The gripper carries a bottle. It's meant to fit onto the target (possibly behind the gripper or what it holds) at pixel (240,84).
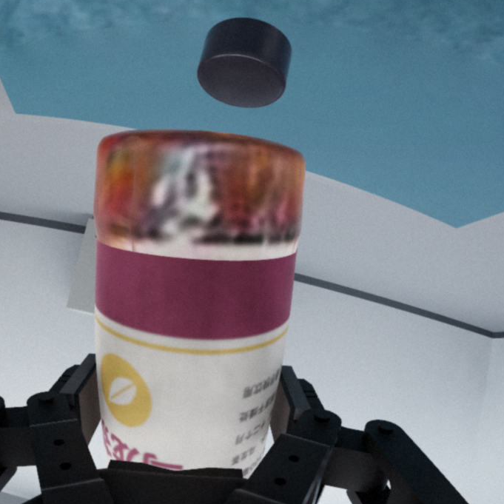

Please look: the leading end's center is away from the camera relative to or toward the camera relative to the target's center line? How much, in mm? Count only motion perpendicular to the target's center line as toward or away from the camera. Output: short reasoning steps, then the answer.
Leading end at (202, 137), target at (240, 84)
Gap along the axis ≈ 25.8 mm
Pushed straight on, it lands at (218, 76)
Its miss has a component of 2.8 px toward the camera
Scale that way ≈ 1.8 px/mm
Offset = 2.8 / 1.8 = 1.6 mm
=> Toward, 1.6 mm

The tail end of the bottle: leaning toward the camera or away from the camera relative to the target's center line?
Away

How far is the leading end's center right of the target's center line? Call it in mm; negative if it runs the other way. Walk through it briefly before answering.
Leading end at (202, 137), target at (240, 84)
Gap along the axis ≈ 25.8 mm
Pushed straight on, it lands at (218, 76)
Its miss has a component of 22.8 px left
Scale that way ≈ 3.02 px/mm
Offset = 22.8 / 3.02 = 7.5 mm
=> -7.5

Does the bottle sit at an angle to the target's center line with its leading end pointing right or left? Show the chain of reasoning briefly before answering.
Leading end at (202, 137)
50 mm back along its center line: (191, 291)
If it were straight, that would be at (165, 295)
The difference has a component of 24.9 px right
At about 3.31 px/mm, that's 24.9 / 3.31 = 7.5 mm
Its tail end leans asin(7.5 / 50) = 9° that way, so its leading end points left
=> Left
